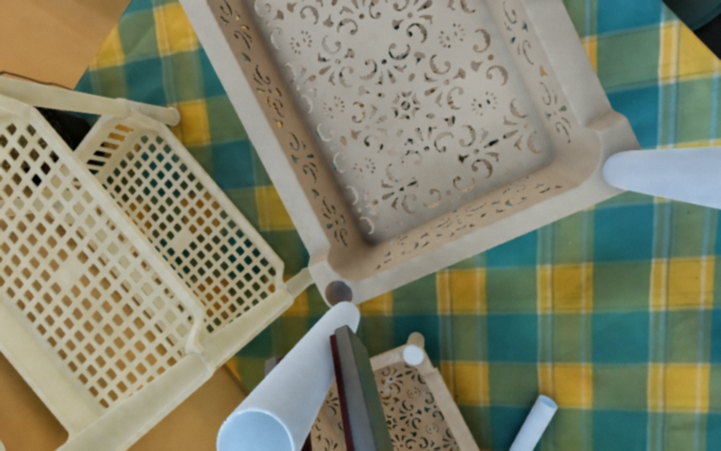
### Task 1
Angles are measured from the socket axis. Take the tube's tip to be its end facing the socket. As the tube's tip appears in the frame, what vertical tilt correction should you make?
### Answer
Tip tilted up
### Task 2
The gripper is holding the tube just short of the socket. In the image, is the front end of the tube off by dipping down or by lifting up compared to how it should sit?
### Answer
down
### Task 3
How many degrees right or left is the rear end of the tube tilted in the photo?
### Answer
6° right.
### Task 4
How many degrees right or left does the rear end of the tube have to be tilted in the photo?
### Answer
6° left.
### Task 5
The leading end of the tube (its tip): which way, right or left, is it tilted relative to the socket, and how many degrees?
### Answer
Left, 6°
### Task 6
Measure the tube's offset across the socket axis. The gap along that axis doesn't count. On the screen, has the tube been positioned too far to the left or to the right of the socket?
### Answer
It has been positioned too far to the right.
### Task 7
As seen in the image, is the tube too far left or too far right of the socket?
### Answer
Too far right
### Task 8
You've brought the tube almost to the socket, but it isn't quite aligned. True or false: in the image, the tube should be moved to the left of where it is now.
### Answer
True
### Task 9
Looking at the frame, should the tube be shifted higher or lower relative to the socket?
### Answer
Higher
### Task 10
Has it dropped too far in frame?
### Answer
Yes
